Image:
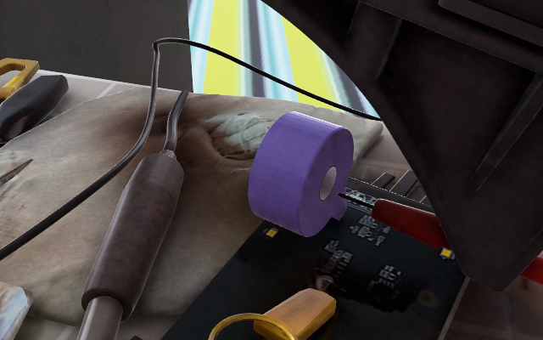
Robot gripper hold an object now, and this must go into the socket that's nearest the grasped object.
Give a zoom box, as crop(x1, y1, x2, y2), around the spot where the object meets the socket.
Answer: crop(300, 100, 440, 240)
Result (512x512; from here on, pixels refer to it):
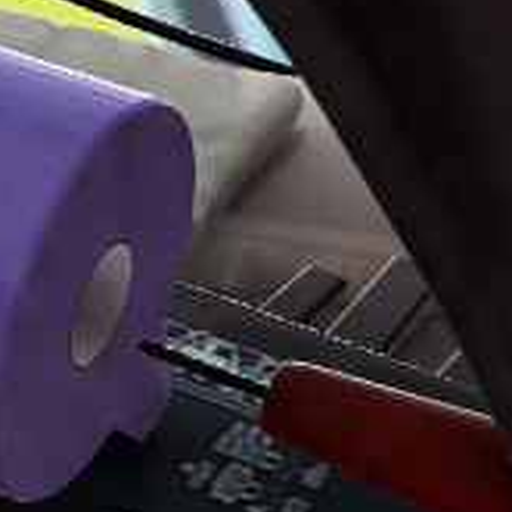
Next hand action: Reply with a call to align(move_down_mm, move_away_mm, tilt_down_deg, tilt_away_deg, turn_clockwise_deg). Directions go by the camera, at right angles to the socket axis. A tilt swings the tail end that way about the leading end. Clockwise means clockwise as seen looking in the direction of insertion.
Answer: align(-2.1, -5.3, 0, -9, 0)
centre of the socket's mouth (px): (102, 305)
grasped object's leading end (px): (131, 341)
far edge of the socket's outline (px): (121, 312)
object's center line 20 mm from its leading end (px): (344, 423)
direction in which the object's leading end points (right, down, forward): [-0.89, -0.34, 0.29]
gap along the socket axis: 1.9 mm
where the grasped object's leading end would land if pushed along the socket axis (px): (112, 334)
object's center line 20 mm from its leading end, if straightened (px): (339, 421)
